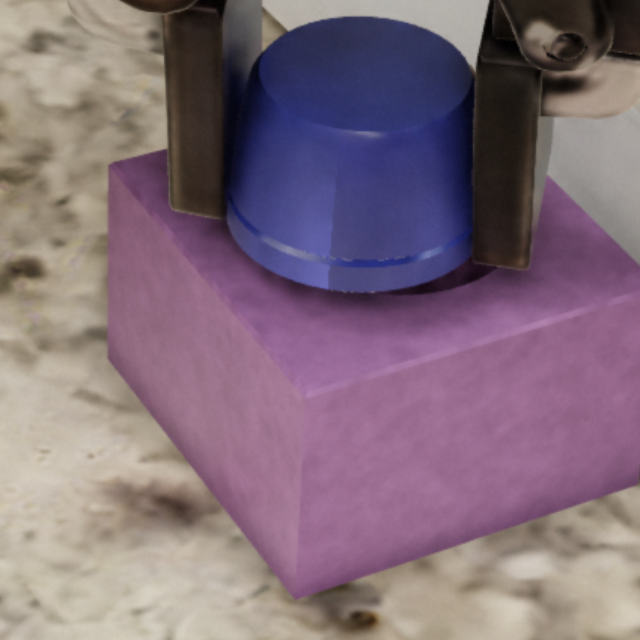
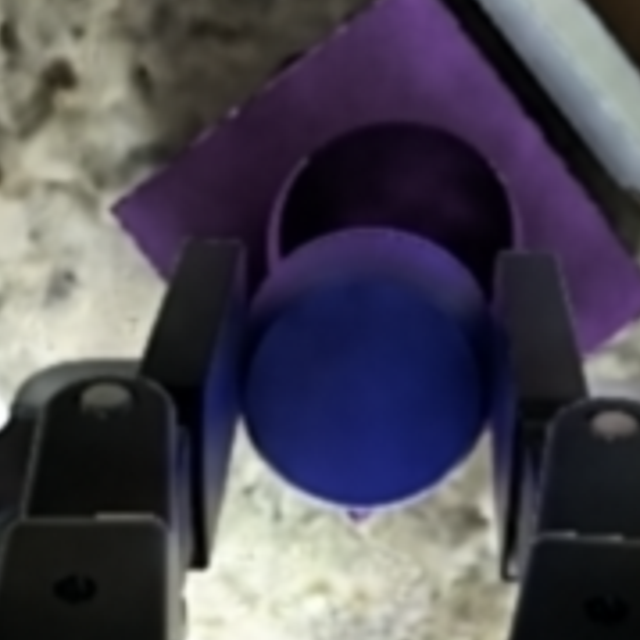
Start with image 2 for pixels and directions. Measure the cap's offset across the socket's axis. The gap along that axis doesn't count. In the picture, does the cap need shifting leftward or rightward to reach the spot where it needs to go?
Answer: It needs shifting rightward.
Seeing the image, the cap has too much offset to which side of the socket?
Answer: The left
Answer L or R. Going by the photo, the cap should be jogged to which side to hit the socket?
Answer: R
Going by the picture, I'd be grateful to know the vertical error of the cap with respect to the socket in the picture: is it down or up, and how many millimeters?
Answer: Down, 12.2 mm
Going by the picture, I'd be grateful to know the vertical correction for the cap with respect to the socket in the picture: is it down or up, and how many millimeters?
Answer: Up, 12.2 mm
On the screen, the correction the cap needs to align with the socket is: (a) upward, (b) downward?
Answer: (a) upward
